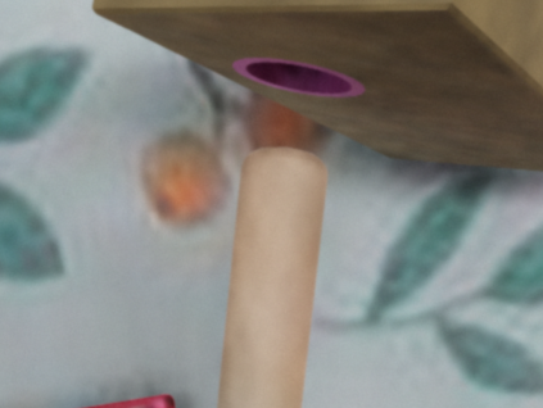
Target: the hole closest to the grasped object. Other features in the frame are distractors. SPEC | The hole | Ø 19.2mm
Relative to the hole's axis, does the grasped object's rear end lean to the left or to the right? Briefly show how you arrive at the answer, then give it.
Leading end at [287, 147]
30 mm back along its center line: [269, 317]
If it were straight, that would be at [256, 315]
The difference has a component of 12.8 px to the right
At about 5.55 px/mm, that's 12.8 / 5.55 = 2.3 mm
Its rear end leans asin(2.3 / 30) = 4° that way, so its leading end points to the left
Answer: Right

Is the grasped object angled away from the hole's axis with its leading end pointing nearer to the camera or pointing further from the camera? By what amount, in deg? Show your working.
If it were straight, the grasped object would be seen about 82° from end-on
It's seen about 82° from end-on
Its rear end leans 82 - 82 = 0°
Answer: 0 deg

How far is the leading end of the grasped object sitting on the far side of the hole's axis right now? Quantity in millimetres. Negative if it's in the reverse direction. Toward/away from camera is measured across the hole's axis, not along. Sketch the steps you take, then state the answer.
Leading end at [287, 147], hole at [298, 78]
Gap along the axis ≈ 12.6 mm
Pushed straight in, it lands at [300, 73]
Its miss has a component of 5.1 px nearer to the camera
Scale that way ≈ 1.29 px/mm
Offset = 5.1 / 1.29 = 4.0 mm
Answer: -4.0

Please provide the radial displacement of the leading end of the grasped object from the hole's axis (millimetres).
3.9 mm
